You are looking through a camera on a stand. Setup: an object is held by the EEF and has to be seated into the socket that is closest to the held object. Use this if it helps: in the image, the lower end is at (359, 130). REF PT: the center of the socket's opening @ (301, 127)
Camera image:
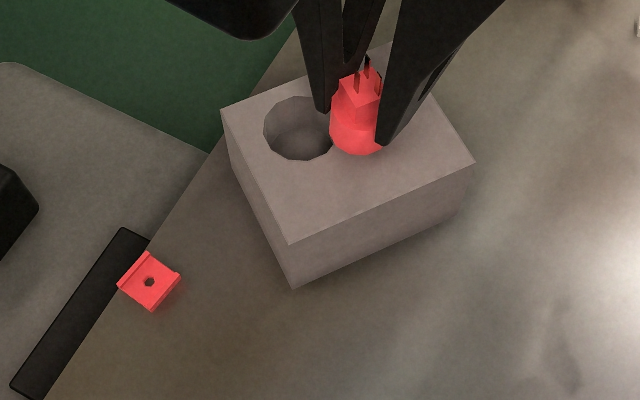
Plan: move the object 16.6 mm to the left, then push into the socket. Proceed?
Yes. It's already straight, so go ahead.
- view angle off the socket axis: 32°
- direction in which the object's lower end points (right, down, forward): [-0.02, 0.45, 0.90]
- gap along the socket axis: 0.4 mm
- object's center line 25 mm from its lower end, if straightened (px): (363, 79)
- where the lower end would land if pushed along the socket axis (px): (359, 131)
